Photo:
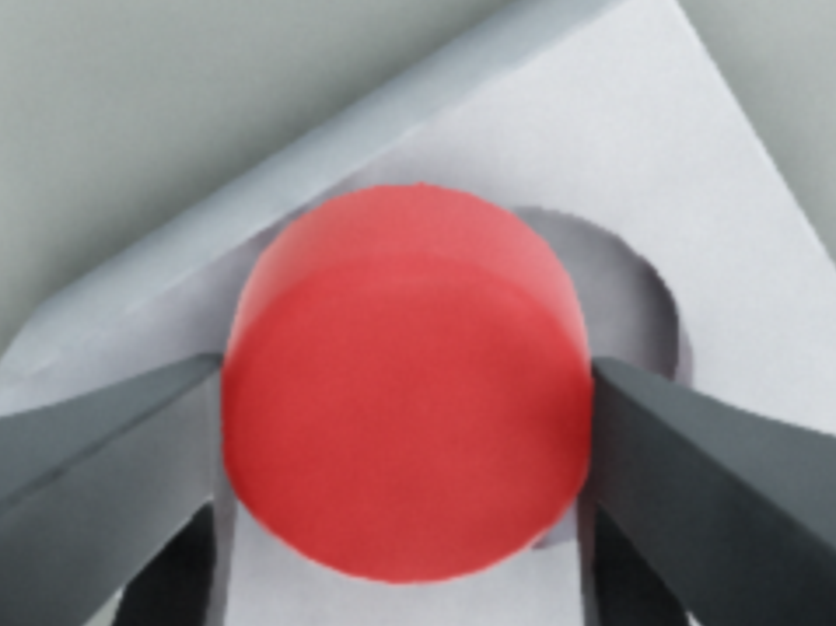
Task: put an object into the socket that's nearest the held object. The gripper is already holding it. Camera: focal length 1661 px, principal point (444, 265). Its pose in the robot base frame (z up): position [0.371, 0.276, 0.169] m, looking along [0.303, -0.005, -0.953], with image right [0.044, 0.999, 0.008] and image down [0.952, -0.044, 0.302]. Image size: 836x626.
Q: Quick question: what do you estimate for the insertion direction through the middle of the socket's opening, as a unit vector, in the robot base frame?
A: [0.00, 0.00, -1.00]
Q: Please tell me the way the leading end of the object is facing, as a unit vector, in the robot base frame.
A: [-0.11, 0.01, -0.99]
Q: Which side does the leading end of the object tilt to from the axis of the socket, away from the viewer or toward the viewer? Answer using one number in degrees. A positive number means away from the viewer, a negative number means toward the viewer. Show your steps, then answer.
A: If it were straight, the object would be seen about 20° from end-on
It's seen about 27° from end-on
Its back end leans 27 - 20 = 7° away from the viewer, so its leading end points toward the viewer
=> -7
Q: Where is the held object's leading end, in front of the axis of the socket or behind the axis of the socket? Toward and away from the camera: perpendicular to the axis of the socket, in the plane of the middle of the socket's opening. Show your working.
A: Leading end at (409, 346), socket at (508, 384)
Gap along the axis ≈ 4.5 mm
Pushed straight in, it lands at (410, 329)
Its miss has a component of 60.2 px toward the viewer
Scale that way ≈ 10.43 px/mm
Offset = 60.2 / 10.43 = 5.8 mm
=> In front
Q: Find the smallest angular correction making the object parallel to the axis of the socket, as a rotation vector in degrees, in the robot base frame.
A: [-1, -6, 0]
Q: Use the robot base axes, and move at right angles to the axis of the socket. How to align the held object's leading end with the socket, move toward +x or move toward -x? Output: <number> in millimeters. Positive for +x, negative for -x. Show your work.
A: Move to the right ≈ 8.6 mm, along [0.00, 1.00, 0.00]
Move away from the viewer ≈ 5.8 mm, along [1.00, 0.00, 0.00]
x: 8.6 × 0.0 + 5.8 × 1.0 = 5.8 mm
=> +5.8
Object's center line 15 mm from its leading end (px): (406, 432)
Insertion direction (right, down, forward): [-0.01, -0.30, 0.95]
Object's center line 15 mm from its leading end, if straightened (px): (407, 413)
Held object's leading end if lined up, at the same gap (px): (511, 403)
